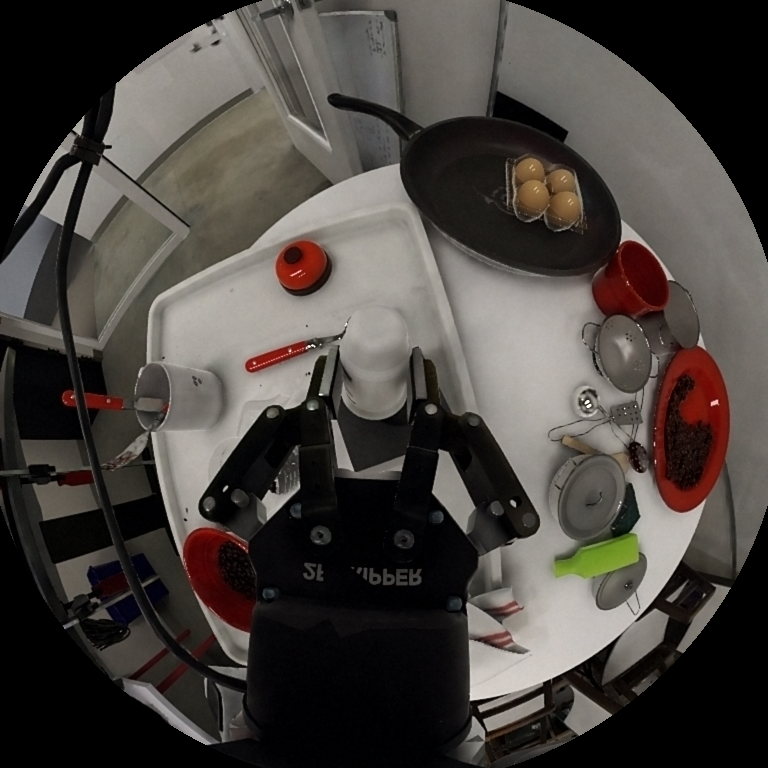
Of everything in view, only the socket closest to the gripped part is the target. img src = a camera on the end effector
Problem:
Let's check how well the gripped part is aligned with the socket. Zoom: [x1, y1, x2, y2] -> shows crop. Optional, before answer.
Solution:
[240, 270, 450, 480]
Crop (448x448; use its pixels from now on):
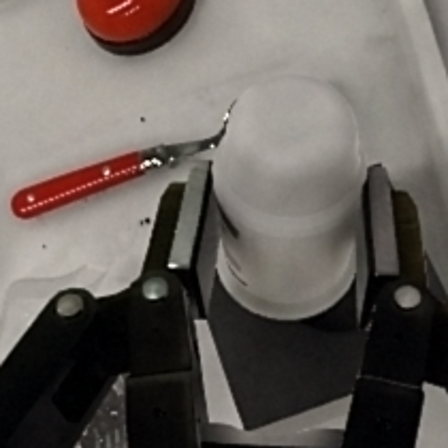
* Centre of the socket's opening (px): (336, 272)
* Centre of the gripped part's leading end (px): (286, 252)
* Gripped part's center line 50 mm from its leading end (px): (290, 163)
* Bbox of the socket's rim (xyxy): [273, 217, 398, 332]
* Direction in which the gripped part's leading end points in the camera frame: [-0.05, 0.45, 0.89]
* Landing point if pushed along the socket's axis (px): (286, 284)
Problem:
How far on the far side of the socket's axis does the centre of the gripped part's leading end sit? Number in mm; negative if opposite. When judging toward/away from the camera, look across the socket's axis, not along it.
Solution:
-7
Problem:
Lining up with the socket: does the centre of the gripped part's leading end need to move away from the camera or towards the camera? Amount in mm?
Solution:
Away, 7 mm
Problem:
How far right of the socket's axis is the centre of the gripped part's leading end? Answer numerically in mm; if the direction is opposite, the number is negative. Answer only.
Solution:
-18
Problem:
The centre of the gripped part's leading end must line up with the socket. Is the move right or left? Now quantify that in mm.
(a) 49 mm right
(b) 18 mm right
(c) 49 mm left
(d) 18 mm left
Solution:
b
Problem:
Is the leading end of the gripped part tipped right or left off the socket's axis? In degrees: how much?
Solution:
0°
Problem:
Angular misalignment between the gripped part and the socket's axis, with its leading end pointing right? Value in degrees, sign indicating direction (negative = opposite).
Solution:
0
